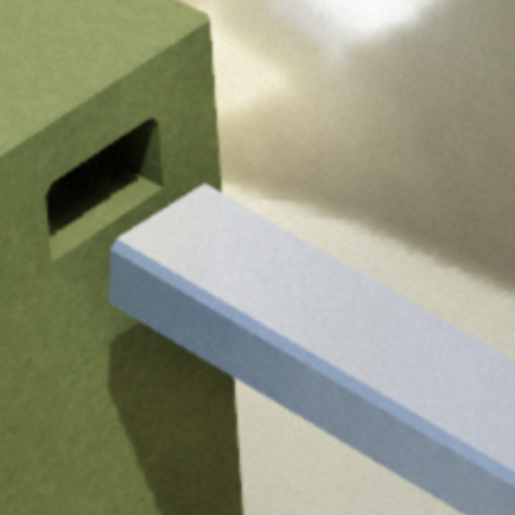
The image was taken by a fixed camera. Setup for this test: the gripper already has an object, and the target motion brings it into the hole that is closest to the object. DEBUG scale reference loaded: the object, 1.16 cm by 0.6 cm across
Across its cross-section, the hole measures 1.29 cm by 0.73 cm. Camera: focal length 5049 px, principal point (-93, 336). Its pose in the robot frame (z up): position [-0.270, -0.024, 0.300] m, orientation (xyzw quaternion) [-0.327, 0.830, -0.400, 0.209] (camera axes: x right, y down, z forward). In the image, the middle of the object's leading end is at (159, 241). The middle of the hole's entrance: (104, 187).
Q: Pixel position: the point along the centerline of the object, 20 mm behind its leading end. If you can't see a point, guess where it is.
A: (350, 352)
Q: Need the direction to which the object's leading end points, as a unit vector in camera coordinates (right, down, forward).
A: [-0.71, -0.44, 0.55]
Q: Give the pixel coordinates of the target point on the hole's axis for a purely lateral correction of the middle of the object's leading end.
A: (156, 213)
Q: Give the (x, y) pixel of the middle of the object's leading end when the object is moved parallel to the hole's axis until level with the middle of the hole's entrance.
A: (108, 215)
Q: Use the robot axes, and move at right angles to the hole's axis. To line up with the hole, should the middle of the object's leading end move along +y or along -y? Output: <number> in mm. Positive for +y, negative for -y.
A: +0.2
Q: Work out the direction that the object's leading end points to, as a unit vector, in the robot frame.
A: [1.00, 0.01, 0.08]
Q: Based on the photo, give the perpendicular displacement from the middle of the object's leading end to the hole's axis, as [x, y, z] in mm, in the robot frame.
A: [0.0, 0.2, 2.8]
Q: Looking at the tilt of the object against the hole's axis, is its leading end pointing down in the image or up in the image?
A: up
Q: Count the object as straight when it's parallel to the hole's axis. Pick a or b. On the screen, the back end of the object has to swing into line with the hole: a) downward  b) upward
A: b
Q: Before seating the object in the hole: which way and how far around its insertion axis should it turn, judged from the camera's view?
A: counterclockwise 2.8°
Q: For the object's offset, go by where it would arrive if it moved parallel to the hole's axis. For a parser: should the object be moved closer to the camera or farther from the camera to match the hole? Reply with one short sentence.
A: It should be moved closer to the camera.
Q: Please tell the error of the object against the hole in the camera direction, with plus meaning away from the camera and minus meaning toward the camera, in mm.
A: +2.2 mm
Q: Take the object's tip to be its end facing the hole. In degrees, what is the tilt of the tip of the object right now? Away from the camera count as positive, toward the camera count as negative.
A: -3.6°
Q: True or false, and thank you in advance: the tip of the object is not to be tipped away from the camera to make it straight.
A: False
